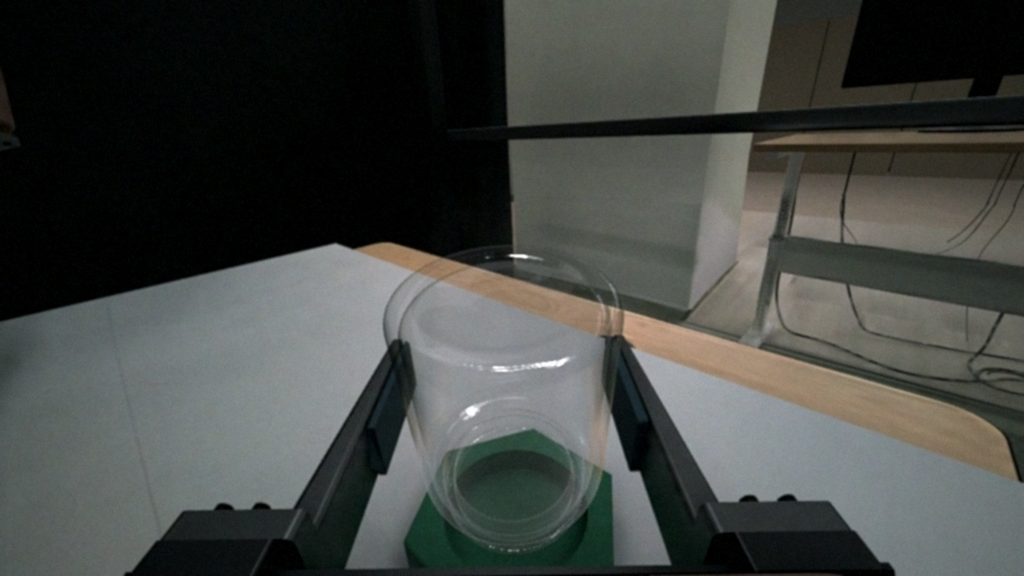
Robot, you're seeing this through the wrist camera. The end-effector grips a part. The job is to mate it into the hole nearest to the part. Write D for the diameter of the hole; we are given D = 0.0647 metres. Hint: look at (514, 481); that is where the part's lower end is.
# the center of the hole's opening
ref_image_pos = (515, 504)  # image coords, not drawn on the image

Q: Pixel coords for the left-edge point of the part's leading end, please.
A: (447, 485)
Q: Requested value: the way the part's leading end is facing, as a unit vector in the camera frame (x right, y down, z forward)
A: [0.04, 0.85, 0.53]
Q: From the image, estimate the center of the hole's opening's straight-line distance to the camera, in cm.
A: 20.1 cm
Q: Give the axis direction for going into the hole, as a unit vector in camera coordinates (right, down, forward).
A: [0.04, 0.92, 0.38]
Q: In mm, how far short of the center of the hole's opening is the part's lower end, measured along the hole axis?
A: 9 mm
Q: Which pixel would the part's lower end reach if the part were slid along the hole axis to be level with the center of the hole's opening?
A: (515, 495)
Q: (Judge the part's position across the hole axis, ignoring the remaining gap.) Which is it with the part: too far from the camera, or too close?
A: Too far from the camera, 5 mm.
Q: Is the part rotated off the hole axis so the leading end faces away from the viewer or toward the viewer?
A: away
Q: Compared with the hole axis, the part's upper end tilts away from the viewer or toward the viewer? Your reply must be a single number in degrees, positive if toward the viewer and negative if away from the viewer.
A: 9
